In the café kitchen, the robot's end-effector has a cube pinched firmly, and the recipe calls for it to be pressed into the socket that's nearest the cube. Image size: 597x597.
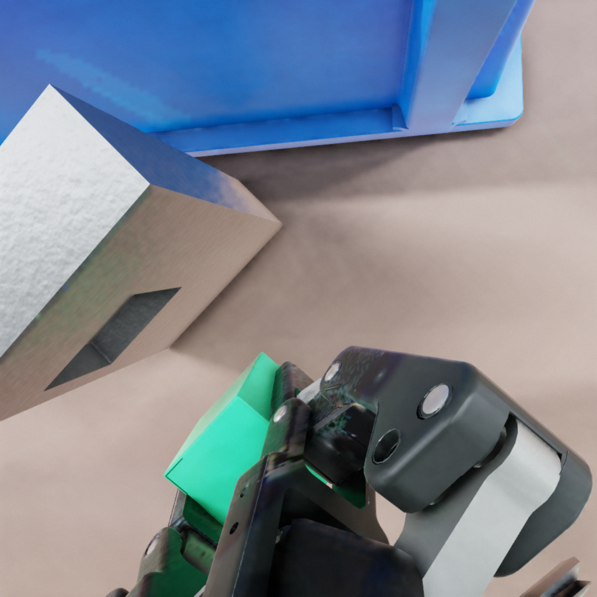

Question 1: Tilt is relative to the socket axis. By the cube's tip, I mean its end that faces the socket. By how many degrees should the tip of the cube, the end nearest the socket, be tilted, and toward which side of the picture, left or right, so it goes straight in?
5.4° to the right
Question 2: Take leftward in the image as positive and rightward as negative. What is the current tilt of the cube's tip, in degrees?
5.4°
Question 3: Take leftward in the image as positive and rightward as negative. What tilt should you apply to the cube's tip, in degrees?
-5.4°
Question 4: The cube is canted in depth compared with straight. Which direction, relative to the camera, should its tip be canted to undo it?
Away from the camera
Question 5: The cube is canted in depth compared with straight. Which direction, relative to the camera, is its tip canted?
Toward the camera
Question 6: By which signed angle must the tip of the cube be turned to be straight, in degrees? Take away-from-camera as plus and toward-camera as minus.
+6.0°
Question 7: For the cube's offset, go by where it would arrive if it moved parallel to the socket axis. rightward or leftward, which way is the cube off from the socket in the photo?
rightward
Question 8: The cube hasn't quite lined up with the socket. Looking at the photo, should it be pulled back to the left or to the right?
It should be pulled back to the left.
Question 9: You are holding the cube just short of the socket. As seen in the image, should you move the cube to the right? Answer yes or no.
No
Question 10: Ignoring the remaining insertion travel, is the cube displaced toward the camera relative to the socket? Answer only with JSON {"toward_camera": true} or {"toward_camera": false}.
{"toward_camera": false}
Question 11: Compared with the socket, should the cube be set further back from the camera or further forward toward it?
Further forward
